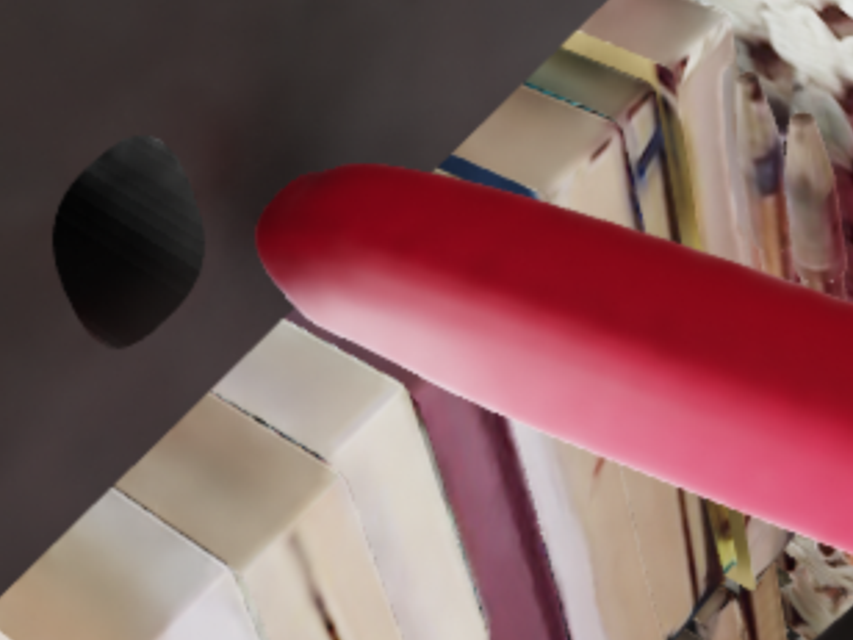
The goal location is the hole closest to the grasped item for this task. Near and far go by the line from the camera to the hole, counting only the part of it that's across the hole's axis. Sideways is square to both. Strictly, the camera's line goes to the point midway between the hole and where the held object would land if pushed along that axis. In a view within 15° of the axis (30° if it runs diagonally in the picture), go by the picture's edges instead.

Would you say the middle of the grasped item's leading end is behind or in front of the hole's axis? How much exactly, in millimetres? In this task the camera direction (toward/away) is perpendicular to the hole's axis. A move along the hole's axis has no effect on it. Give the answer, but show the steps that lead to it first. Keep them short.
Leading end at [276, 218], hole at [131, 243]
Gap along the axis ≈ 4.0 mm
Pushed straight in, it lands at [238, 196]
Its miss has a component of 65.7 px away from the viewer
Scale that way ≈ 8.72 px/mm
Offset = 65.7 / 8.72 = 7.5 mm
Answer: Behind, 7.5 mm

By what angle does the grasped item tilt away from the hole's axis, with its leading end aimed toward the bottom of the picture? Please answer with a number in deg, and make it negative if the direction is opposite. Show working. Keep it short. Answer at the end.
Leading end at [276, 218]
30 mm back along its center line: [619, 350]
If it were straight, that would be at [602, 408]
The difference has a component of 57.6 px toward the top of the picture
At about 15.85 px/mm, that's 57.6 / 15.85 = 3.6 mm
Its tail end leans asin(3.6 / 30) = 7° that way, so its leading end points toward the bottom of the picture
Answer: 7
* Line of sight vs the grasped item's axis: 51°
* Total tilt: 8°
